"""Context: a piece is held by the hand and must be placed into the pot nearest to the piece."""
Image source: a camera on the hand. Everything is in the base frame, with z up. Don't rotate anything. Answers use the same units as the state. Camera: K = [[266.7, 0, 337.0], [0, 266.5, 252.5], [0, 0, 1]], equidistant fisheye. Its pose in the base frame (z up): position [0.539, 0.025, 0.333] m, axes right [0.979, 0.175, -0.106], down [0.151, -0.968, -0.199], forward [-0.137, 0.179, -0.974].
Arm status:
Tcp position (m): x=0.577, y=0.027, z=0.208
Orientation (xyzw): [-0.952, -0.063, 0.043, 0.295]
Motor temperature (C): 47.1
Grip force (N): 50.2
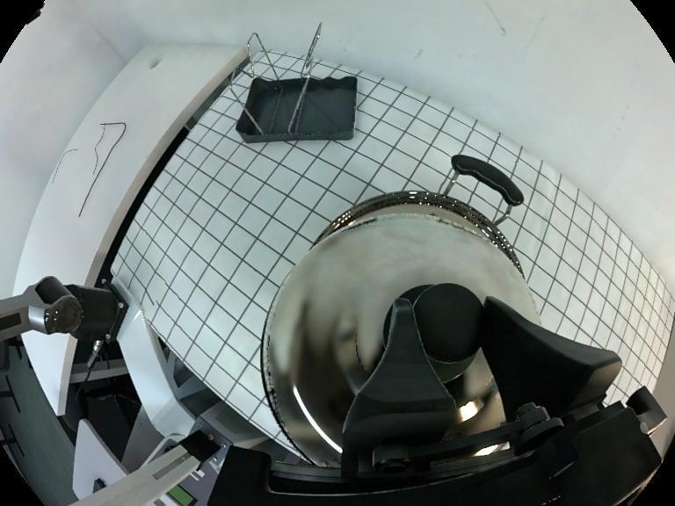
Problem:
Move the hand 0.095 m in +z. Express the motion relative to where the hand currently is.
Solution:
x=0.000, y=0.000, z=0.095
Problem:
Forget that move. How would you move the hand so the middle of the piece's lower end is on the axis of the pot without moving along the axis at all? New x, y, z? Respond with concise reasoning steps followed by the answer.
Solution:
Now at x=0.577, y=0.027, z=0.208
Move by x=0.009, y=0.026, z=0.000
x: 0.577 + 0.009 = 0.586
y: 0.027 + 0.026 = 0.053
z: 0.208 + 0.000 = 0.208
Final answer: x=0.586, y=0.053, z=0.208
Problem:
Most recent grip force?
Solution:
50.2 N
